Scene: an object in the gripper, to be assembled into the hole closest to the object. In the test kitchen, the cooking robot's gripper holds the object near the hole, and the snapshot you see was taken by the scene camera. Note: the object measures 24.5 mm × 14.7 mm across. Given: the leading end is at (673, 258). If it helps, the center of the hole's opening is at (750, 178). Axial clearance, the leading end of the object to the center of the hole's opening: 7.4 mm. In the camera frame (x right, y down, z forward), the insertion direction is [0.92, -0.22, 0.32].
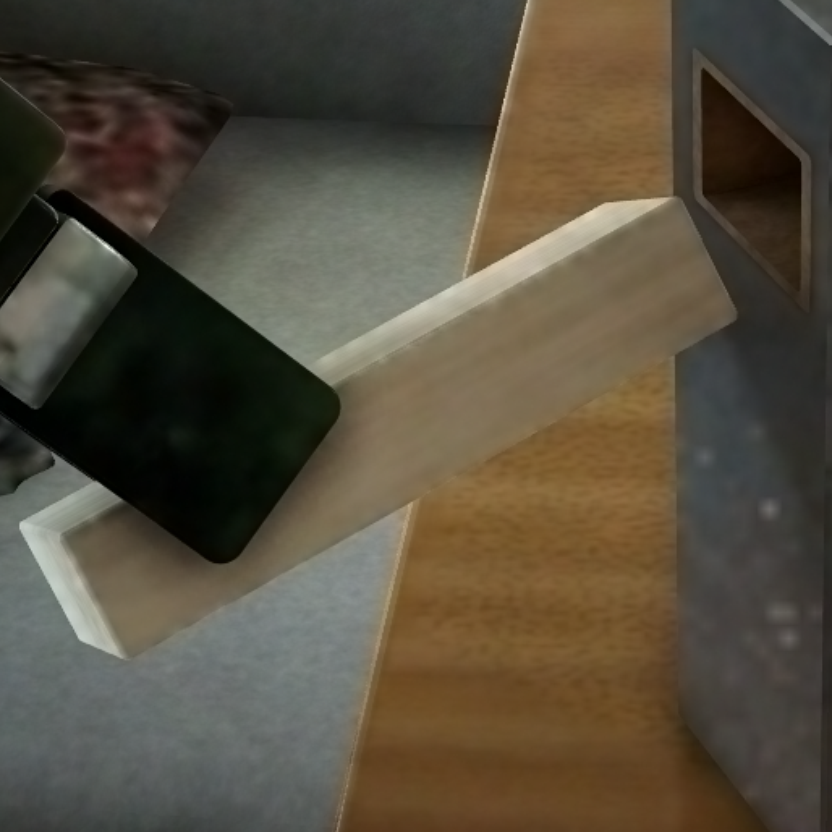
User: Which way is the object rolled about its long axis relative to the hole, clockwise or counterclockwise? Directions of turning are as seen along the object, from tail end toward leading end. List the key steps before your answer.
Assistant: Across its leading end, its midline runs from (643, 197) to (702, 318)
Matched to the hole, that would run from (656, 203) to (689, 311)
So it's rolled about 27° counterclockwise
Final answer: Counterclockwise
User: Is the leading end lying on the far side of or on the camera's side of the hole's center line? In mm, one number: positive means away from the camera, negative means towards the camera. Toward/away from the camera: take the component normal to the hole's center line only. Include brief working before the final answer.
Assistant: Leading end at (673, 258), hole at (750, 178)
Gap along the axis ≈ 7.4 mm
Pushed straight in, it lands at (735, 244)
Its miss has a component of 28.1 px away from the camera
Scale that way ≈ 3.43 px/mm
Offset = 28.1 / 3.43 = 8.2 mm
Final answer: 8.2
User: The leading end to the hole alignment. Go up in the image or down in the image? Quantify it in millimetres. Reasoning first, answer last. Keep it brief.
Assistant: Leading end at (673, 258), hole at (750, 178)
Gap along the axis ≈ 7.4 mm
Pushed straight in, it lands at (735, 244)
Its miss has a component of 61.7 px down in the image
Scale that way ≈ 9.3 px/mm
Offset = 61.7 / 9.3 = 6.6 mm
Final answer: 6.6 mm up
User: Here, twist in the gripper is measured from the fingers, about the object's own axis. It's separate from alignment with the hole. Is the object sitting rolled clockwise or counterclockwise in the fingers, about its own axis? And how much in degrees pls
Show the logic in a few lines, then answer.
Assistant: Across its leading end, its midline runs from (643, 197) to (702, 318)
Square in the fingers, that would run from (646, 197) to (699, 317)
So it's rolled about 8° counterclockwise
Final answer: 8° counterclockwise
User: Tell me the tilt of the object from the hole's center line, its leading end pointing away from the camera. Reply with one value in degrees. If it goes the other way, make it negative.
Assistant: -2
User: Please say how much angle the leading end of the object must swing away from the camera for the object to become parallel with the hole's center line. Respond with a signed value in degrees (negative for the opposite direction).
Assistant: 2
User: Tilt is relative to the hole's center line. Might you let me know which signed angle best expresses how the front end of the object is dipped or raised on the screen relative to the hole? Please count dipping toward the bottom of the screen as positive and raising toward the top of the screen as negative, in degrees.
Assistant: -16°
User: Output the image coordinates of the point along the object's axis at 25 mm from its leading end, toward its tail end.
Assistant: (477, 366)
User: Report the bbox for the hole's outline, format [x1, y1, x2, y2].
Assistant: [701, 65, 801, 294]
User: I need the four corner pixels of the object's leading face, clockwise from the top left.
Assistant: (607, 200), (681, 194), (742, 318), (665, 318)
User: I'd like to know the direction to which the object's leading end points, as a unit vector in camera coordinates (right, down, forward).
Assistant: [0.84, -0.48, 0.25]
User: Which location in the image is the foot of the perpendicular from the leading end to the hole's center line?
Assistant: (686, 191)
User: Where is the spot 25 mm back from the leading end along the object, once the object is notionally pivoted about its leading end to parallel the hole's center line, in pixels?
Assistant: (457, 304)
